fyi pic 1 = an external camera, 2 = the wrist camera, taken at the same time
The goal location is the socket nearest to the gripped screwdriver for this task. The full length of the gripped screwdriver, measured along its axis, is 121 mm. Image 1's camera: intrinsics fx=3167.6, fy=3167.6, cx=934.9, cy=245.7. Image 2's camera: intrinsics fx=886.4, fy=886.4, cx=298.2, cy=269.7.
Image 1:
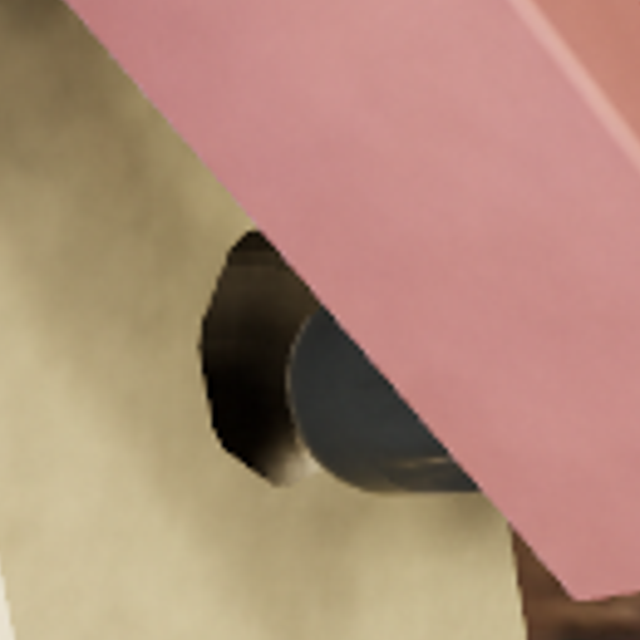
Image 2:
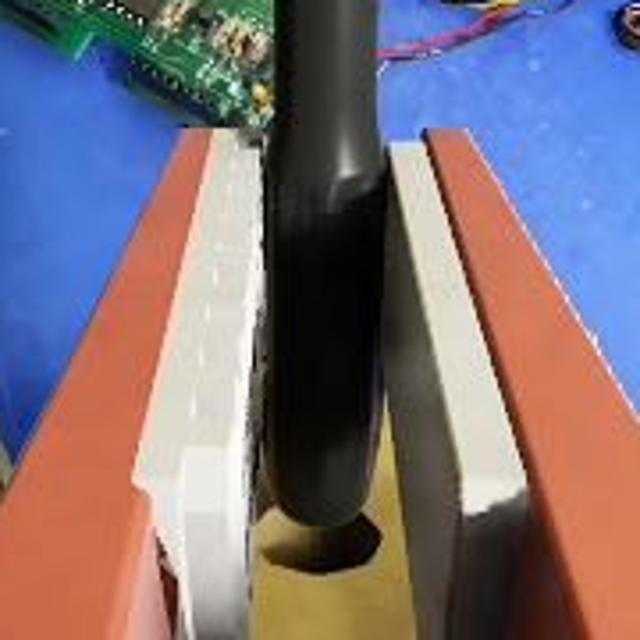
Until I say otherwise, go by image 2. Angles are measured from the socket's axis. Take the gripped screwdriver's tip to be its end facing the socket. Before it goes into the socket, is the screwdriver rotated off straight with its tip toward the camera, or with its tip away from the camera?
It's rotated with its tip away from the camera.
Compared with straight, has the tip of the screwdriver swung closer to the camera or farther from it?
farther
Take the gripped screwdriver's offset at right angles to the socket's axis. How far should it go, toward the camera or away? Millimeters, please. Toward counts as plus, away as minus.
+2.6 mm
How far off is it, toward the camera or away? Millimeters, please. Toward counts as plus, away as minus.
-2.6 mm
